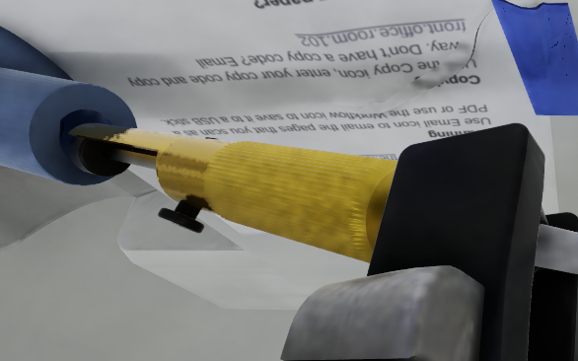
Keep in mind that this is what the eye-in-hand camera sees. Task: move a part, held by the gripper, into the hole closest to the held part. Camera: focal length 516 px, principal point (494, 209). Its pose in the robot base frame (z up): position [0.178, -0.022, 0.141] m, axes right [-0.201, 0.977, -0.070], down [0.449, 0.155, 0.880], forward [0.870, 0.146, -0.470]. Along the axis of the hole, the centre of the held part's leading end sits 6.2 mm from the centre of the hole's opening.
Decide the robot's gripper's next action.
Swing the part's rear end 16° away from the viewer, pivoting on its leading end. Move the part 3.4 mm toward the top of the picture. Then guide it straight in.
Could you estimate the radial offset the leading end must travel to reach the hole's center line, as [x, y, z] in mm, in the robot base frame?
[-1.2, 0.4, -3.1]
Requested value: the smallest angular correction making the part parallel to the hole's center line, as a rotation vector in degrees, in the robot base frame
[-6, 2, -14]
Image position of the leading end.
(96, 147)
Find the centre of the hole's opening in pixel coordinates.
(88, 135)
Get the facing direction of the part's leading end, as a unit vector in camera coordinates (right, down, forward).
[-0.82, -0.15, 0.56]
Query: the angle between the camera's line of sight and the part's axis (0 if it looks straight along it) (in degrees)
18
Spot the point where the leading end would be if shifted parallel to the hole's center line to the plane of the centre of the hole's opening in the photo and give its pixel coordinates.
(84, 144)
